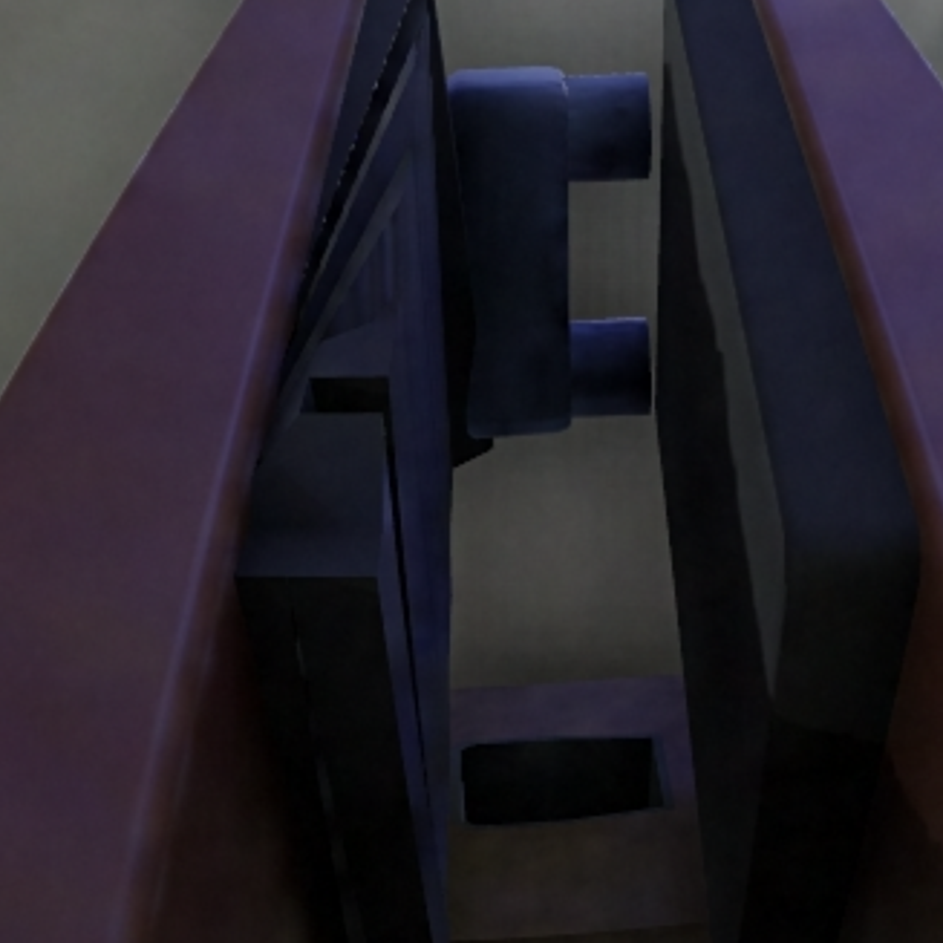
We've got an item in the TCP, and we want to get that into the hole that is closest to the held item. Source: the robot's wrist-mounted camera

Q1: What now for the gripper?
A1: Tilt the item's rear end 7° towards the camera, pivoting on its leading end. Shift the item 8.2 mm towards the camera. Then guide it straight in.
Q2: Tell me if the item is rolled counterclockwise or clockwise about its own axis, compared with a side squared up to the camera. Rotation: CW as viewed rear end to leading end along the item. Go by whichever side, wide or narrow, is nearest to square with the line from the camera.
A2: Counterclockwise
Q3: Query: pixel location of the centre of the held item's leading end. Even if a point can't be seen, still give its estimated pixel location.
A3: [552, 422]
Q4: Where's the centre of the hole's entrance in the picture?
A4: [559, 779]
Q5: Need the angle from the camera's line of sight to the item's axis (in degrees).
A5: 62°
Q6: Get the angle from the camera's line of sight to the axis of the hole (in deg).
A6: 41°
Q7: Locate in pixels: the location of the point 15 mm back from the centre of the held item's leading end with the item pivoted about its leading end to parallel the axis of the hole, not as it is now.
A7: [552, 154]
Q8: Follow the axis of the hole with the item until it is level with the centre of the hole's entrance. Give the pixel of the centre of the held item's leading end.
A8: [554, 673]
